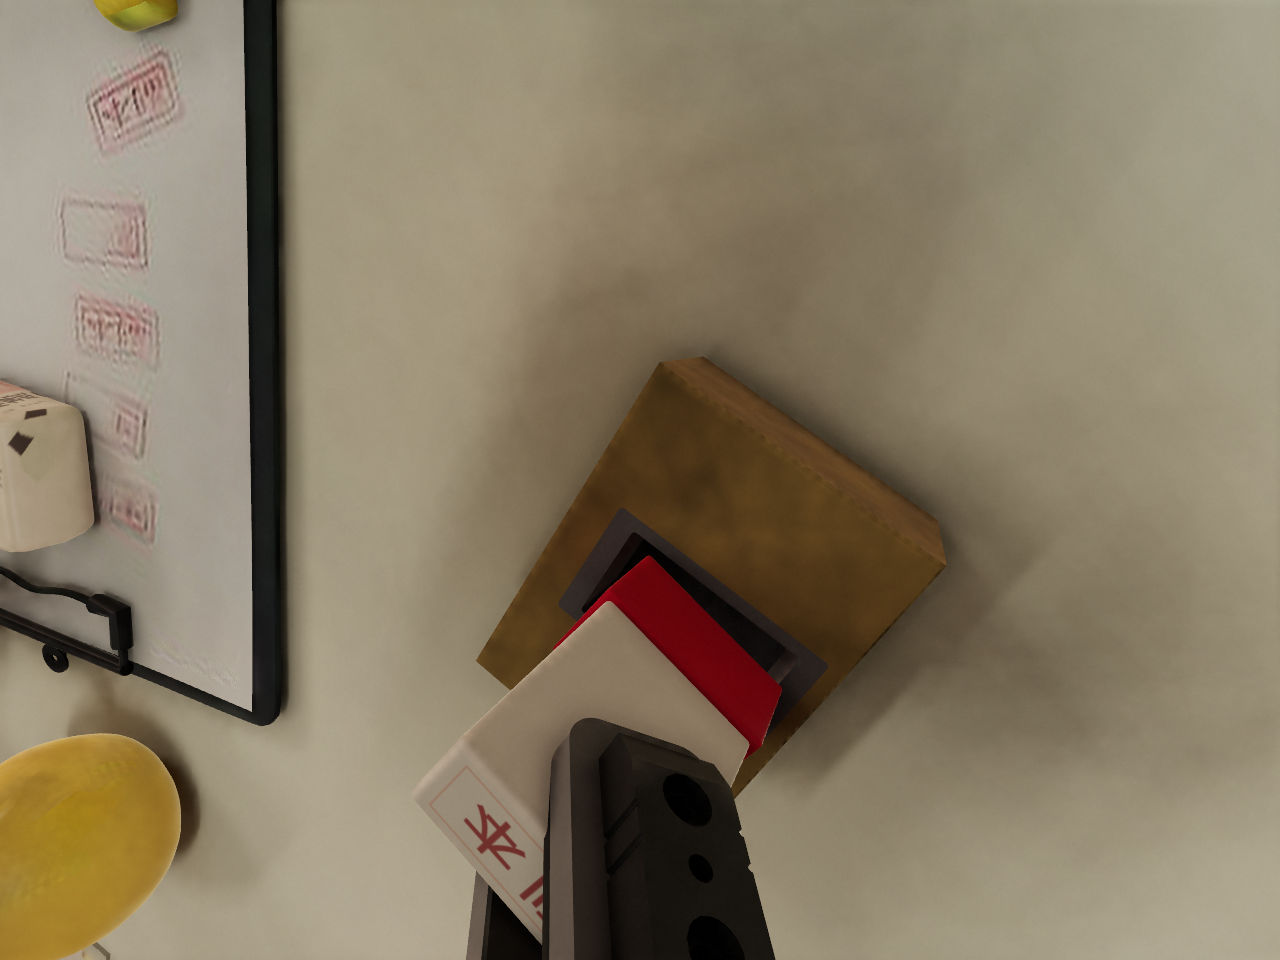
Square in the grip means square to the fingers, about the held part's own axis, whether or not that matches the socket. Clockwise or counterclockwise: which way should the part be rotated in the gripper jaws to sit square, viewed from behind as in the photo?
Counterclockwise
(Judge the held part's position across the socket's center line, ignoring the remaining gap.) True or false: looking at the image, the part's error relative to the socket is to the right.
True
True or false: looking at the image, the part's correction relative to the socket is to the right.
False
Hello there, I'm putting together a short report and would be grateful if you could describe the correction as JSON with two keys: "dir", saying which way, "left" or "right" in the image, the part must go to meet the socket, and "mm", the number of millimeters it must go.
{"dir": "left", "mm": 2.0}
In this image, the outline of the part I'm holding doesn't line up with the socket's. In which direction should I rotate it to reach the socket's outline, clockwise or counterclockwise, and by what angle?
Counterclockwise, 8°.
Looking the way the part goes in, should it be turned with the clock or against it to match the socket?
Against it
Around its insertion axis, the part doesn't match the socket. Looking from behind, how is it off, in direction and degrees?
Clockwise by 8°
